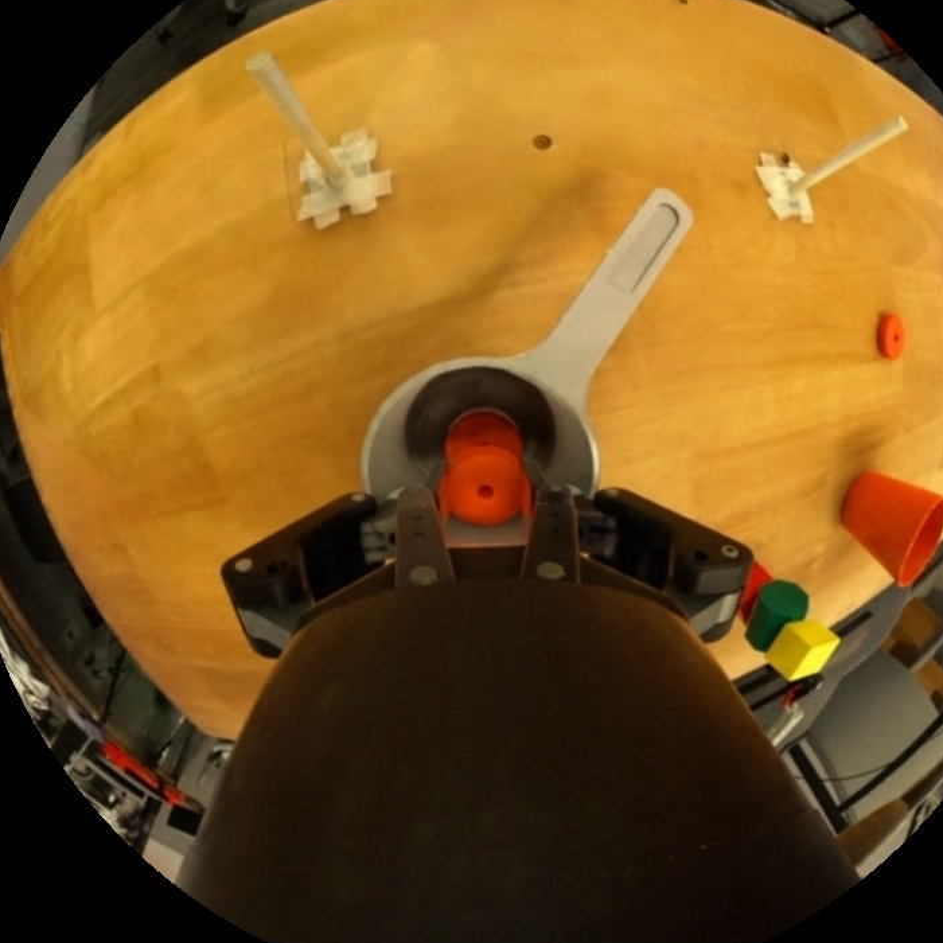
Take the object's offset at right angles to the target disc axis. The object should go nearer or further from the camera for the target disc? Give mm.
Nearer, 12.2 mm.
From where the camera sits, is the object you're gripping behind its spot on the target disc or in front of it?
Behind
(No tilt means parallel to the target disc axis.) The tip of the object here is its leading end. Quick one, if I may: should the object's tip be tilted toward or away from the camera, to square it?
Away
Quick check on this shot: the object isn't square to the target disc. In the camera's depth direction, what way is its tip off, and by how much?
Toward the camera, 7°
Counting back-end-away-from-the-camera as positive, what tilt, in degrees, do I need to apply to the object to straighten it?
-7 degrees
